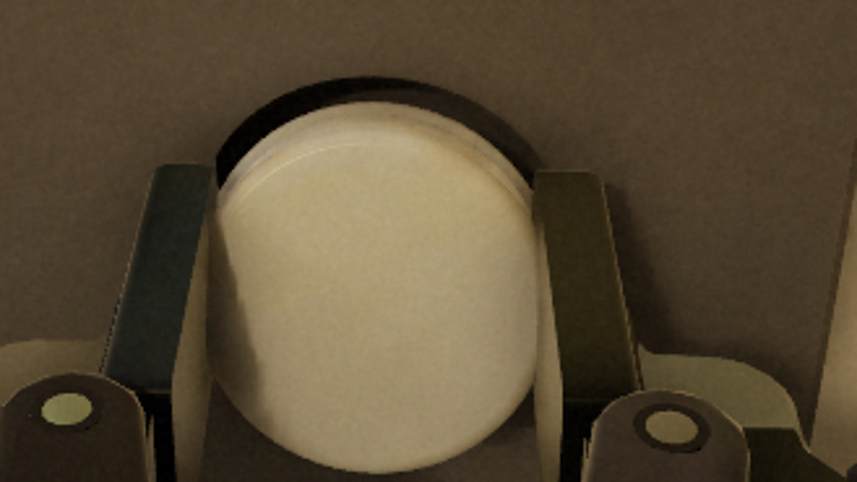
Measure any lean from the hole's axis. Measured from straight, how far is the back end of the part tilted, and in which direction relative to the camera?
25.5°, toward the camera
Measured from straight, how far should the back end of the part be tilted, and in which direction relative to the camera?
25.5°, away from the camera
